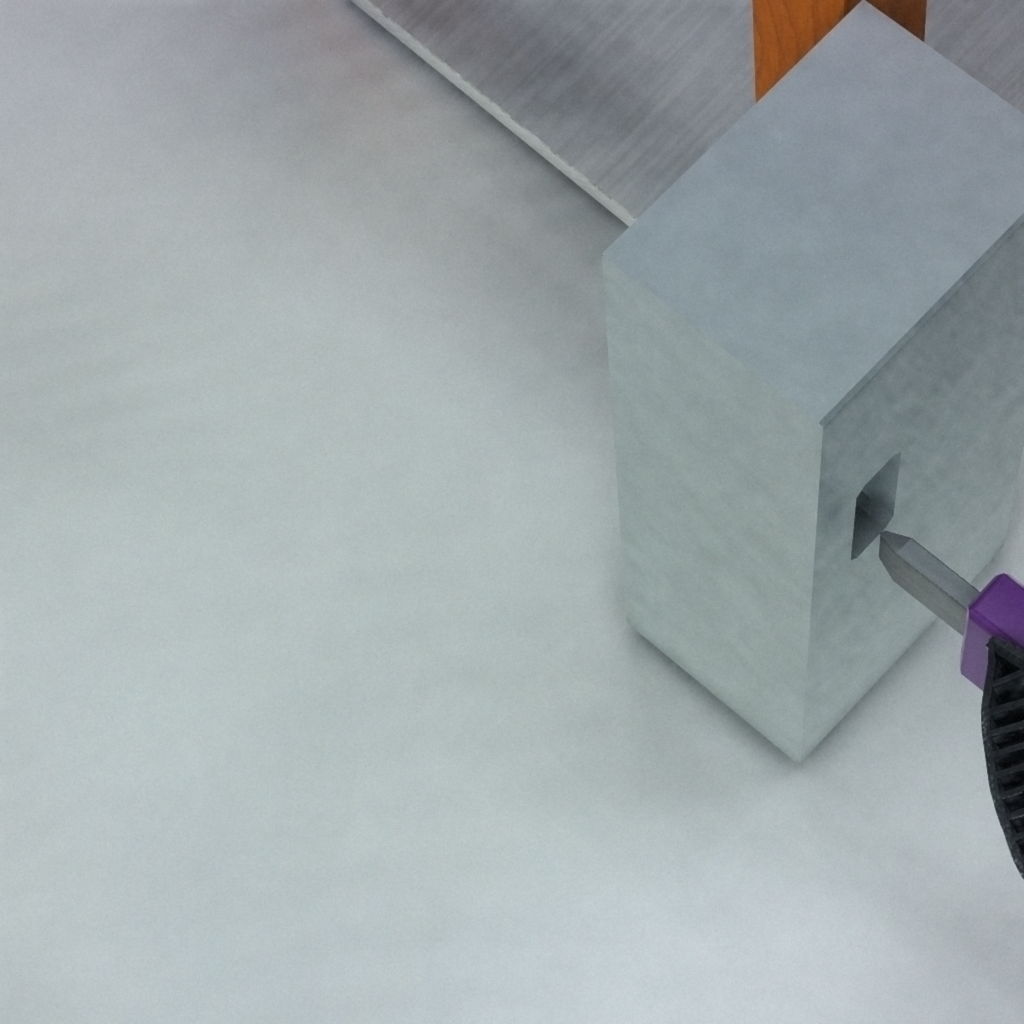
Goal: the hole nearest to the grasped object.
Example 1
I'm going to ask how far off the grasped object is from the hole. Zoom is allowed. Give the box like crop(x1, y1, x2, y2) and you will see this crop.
crop(760, 470, 1020, 730)
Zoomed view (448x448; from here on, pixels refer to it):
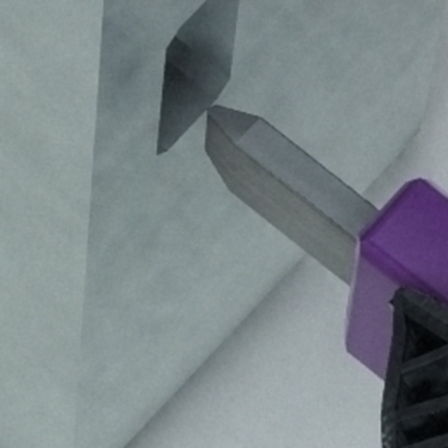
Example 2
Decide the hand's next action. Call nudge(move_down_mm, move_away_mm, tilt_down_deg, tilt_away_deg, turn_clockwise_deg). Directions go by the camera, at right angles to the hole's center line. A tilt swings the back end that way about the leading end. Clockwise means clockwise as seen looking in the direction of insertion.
nudge(-3.5, 3.9, 0, 0, 1)
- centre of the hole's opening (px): x=198, y=64
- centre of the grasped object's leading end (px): x=208, y=125
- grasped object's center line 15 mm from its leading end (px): x=347, y=234
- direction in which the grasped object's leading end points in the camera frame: [-0.73, -0.60, 0.33]
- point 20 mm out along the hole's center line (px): x=382, y=208
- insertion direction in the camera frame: [-0.73, -0.60, 0.33]
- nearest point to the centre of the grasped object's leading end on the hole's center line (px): x=243, y=99
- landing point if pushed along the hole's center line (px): x=163, y=90
